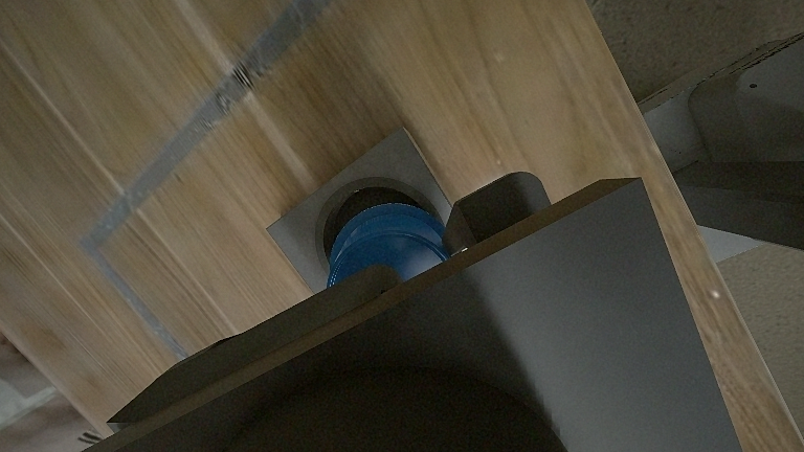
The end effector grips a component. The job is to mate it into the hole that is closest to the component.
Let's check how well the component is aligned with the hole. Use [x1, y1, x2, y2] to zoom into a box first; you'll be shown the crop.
[280, 110, 540, 370]
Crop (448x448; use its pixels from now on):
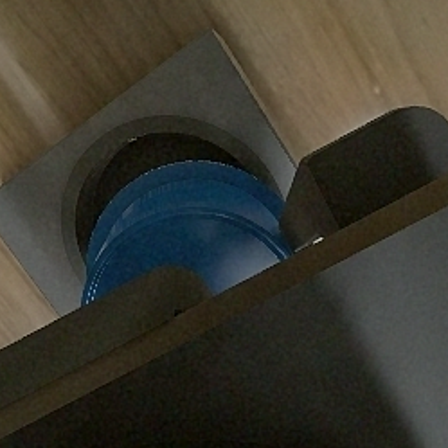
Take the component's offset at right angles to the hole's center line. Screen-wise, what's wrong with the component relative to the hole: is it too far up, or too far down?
It's too far down on the screen.
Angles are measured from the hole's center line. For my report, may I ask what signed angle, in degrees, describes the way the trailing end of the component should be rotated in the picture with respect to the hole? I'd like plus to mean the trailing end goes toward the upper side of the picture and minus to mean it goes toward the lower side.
-6°
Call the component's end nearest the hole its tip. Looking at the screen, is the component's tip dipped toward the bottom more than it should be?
Yes
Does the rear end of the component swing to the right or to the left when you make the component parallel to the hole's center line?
Left
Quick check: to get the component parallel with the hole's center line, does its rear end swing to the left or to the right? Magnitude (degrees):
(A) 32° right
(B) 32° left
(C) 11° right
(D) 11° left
D
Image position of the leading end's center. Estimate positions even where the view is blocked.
(197, 268)
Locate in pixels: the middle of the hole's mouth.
(170, 235)
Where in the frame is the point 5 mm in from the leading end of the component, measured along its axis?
(197, 272)
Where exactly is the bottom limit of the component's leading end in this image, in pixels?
(198, 368)
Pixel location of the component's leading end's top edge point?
(196, 160)
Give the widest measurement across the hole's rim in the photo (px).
204 px
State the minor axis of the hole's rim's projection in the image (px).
187 px
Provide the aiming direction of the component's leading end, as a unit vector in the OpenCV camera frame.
[-0.02, -0.14, 0.99]
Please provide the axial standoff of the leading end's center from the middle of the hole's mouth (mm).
11.1 mm
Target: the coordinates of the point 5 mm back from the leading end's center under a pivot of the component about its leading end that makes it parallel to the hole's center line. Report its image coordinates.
(194, 274)
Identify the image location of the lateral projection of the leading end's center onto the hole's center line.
(162, 244)
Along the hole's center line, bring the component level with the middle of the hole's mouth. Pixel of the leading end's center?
(202, 257)
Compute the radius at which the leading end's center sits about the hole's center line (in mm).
16.0 mm
